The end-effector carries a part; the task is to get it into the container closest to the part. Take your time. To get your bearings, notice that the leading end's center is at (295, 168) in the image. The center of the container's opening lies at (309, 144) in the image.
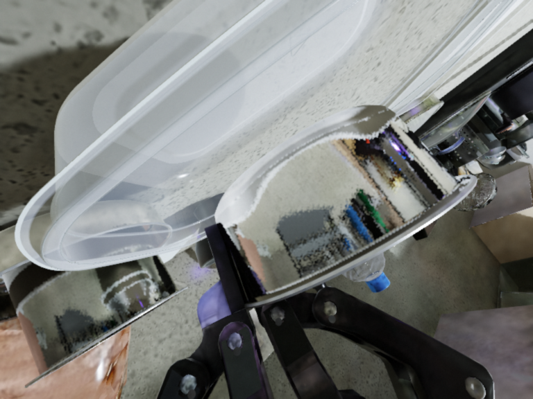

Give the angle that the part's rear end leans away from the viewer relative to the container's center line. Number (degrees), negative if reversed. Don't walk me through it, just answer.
-1

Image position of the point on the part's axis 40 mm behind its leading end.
(339, 235)

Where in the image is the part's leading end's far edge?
(307, 178)

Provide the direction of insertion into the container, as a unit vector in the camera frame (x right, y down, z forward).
[-0.53, -0.83, 0.17]

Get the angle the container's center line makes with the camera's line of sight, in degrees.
75 degrees

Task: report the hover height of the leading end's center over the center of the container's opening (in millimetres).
6.4 mm

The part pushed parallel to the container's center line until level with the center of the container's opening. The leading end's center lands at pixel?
(289, 158)
